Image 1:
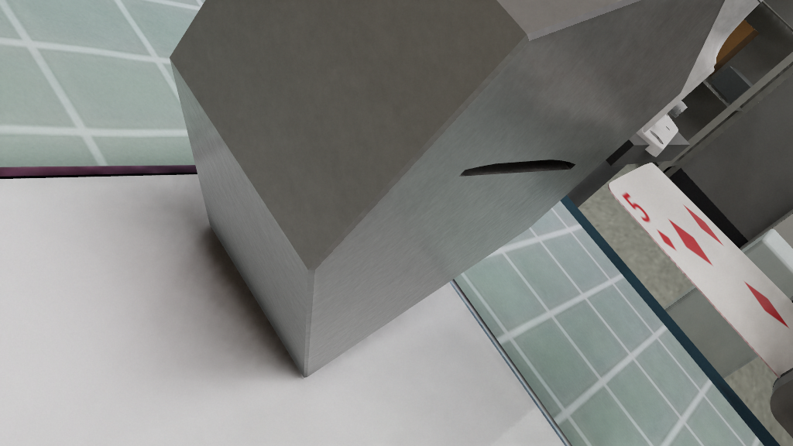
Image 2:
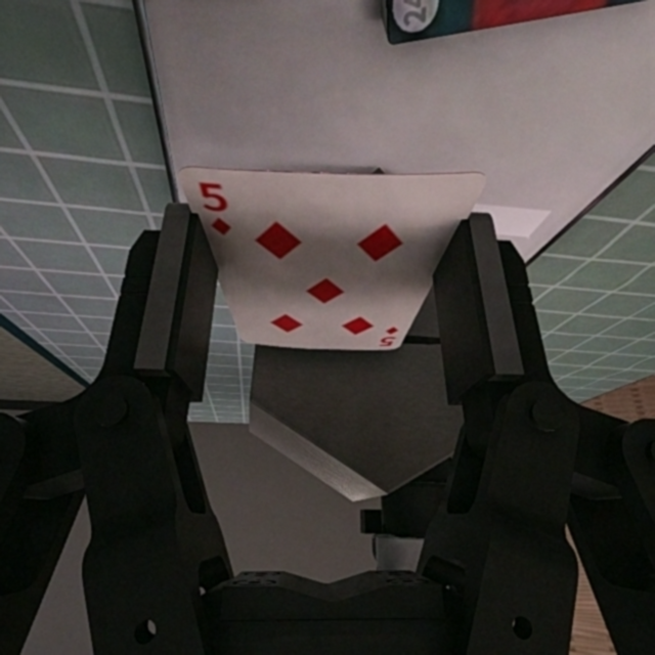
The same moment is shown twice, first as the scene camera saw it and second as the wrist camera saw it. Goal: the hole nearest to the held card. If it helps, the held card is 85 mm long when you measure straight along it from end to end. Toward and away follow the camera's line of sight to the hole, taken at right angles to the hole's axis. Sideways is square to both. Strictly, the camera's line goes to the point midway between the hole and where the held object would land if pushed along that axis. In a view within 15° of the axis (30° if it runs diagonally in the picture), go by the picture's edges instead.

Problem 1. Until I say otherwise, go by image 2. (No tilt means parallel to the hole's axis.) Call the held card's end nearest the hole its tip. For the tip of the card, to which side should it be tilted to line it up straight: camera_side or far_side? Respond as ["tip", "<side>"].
["tip", "camera_side"]

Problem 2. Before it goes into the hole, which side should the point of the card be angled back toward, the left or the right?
It should be angled back toward the left.

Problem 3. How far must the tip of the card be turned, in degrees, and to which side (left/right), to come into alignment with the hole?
5.4 degrees, left

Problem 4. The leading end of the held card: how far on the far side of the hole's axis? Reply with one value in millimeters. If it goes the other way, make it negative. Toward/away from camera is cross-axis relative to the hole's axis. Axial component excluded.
-22.1

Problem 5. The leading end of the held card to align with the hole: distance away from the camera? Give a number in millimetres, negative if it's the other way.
+22.1
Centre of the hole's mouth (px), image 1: [529, 166]
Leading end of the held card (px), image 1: [633, 170]
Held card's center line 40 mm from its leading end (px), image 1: [754, 297]
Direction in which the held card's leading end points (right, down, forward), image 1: [-0.63, -0.75, 0.22]
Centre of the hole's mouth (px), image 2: [384, 338]
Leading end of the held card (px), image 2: [320, 347]
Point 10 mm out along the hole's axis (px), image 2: [391, 328]
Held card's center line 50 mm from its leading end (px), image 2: [326, 275]
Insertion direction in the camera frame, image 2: [-0.16, 0.41, 0.90]
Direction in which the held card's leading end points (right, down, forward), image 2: [-0.05, 0.40, 0.92]
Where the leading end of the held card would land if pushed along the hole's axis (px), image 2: [315, 358]
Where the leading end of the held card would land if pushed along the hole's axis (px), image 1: [603, 136]
